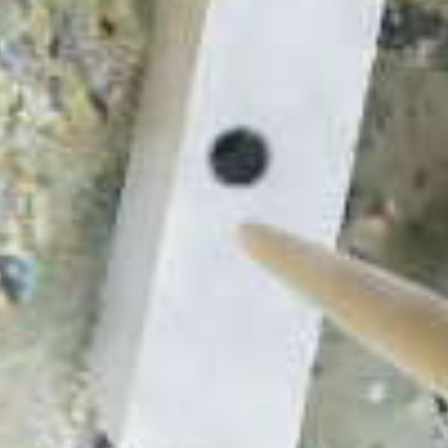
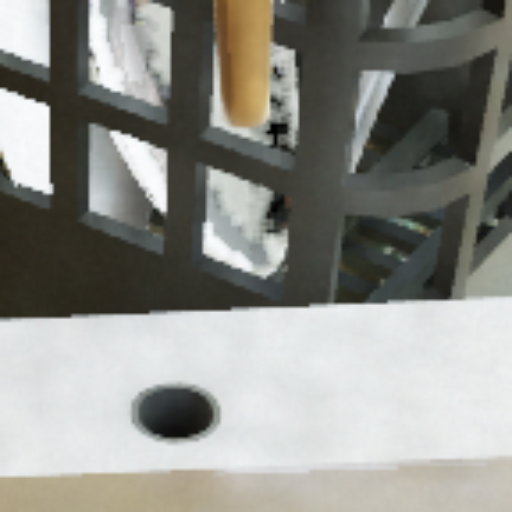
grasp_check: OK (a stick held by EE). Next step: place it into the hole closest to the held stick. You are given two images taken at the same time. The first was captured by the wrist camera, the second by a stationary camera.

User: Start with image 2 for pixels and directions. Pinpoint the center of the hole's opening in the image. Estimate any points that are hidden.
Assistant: [175, 412]
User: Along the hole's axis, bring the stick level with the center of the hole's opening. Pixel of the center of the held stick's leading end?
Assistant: [224, 428]
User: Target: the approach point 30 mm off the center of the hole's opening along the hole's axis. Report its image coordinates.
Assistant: [191, 77]
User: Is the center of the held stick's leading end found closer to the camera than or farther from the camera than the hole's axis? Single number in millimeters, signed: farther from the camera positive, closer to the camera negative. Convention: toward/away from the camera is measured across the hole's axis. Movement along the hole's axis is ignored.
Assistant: -2
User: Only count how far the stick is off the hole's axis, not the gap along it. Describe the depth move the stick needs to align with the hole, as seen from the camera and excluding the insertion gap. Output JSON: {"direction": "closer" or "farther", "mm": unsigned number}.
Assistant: {"direction": "farther", "mm": 2}
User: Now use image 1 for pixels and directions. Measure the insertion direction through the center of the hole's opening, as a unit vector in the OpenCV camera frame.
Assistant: [-0.21, -0.08, 0.98]
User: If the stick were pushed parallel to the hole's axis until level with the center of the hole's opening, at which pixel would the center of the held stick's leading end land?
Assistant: [214, 187]
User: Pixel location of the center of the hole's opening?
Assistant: [239, 157]
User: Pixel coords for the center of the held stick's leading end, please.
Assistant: [250, 234]
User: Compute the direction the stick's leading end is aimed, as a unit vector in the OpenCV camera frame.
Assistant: [-0.24, 0.00, 0.97]
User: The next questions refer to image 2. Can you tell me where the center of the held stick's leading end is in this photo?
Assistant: [245, 115]
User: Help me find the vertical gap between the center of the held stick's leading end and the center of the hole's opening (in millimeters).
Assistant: 28
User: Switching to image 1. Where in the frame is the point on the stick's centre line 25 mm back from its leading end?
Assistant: [298, 263]
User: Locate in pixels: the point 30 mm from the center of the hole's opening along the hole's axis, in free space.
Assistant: [280, 205]
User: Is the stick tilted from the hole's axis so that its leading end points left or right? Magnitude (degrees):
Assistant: 2° left
